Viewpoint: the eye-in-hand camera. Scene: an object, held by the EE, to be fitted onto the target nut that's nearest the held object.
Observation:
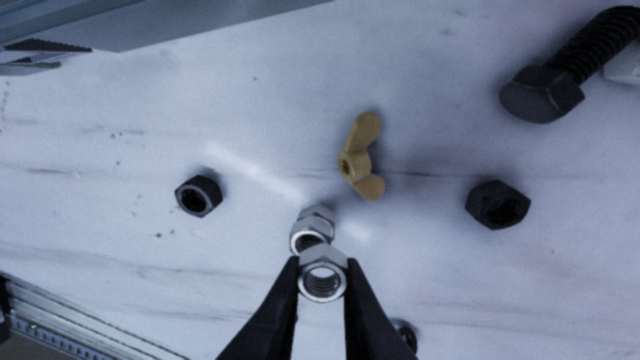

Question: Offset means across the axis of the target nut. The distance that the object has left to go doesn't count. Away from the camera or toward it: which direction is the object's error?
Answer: Toward the camera.

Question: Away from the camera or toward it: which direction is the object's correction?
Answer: Away from the camera.
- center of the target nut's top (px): [309, 246]

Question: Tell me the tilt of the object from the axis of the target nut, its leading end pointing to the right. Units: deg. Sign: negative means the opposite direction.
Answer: -4.0

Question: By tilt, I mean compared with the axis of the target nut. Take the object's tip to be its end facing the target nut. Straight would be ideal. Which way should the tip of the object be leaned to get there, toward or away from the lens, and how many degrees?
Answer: Toward the lens, 7.7°
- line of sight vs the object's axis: 39.1°
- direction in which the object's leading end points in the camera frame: [0.03, -0.29, 0.96]
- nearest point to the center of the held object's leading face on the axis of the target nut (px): [305, 263]
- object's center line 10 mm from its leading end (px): [322, 279]

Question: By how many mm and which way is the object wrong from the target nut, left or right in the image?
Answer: 8.6 mm right

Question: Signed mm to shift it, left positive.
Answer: 8.6 mm
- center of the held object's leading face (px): [322, 264]
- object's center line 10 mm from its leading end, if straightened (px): [320, 281]
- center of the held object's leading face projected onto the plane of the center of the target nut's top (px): [324, 247]
